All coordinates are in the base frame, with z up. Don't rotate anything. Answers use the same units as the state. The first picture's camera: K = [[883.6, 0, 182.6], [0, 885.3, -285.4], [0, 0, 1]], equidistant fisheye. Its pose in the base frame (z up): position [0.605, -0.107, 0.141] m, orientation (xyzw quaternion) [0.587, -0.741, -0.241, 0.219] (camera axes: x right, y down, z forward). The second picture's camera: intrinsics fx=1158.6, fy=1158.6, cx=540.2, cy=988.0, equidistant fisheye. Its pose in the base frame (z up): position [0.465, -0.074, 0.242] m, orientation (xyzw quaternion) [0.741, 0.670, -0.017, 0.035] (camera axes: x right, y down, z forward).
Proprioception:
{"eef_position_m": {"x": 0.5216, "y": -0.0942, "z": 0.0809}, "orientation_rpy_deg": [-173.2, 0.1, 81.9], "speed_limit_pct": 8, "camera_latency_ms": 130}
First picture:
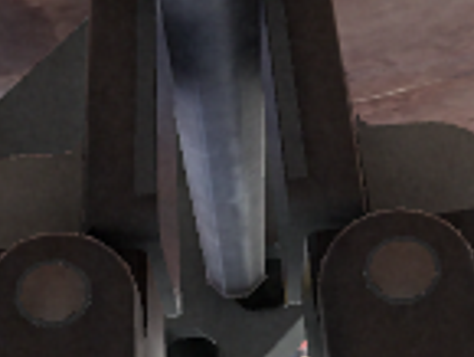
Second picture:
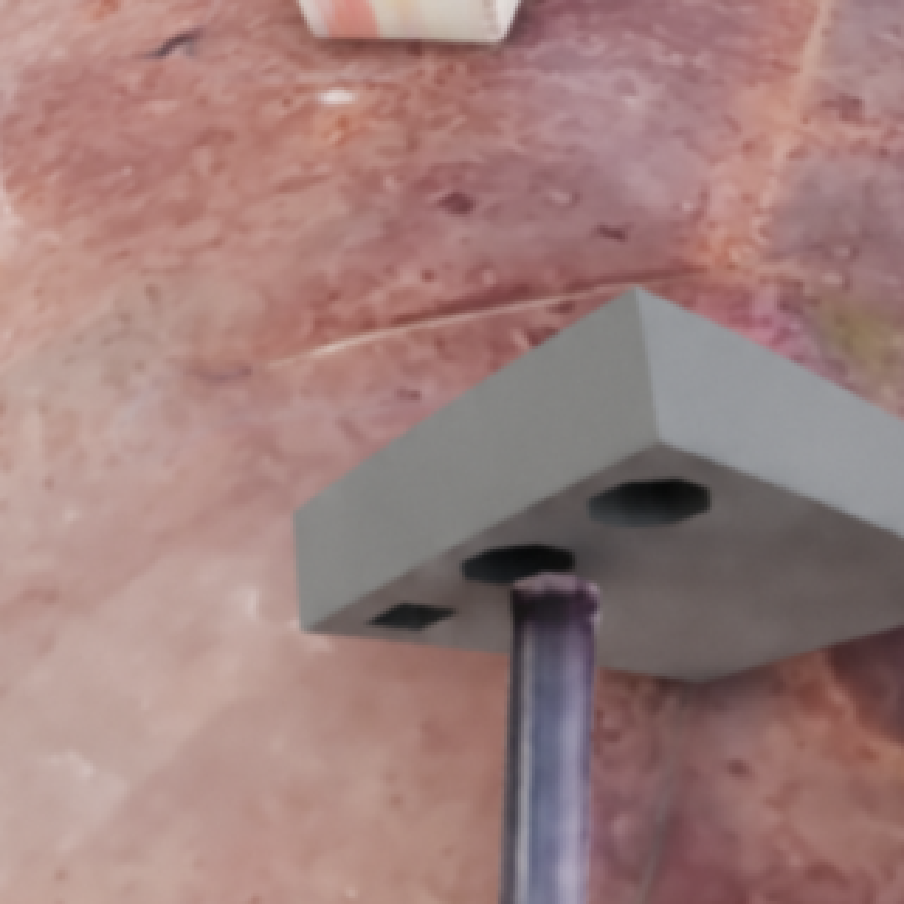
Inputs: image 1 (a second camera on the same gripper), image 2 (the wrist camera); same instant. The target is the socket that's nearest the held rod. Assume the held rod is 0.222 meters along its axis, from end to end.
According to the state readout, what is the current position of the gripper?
{"x": 0.5216, "y": -0.0942, "z": 0.0809}
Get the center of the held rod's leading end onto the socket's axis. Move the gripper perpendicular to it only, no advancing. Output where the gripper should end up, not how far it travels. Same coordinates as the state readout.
{"x": 0.5216, "y": -0.0992, "z": 0.0820}
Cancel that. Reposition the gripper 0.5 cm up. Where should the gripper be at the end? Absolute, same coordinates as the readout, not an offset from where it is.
{"x": 0.5216, "y": -0.0942, "z": 0.0859}
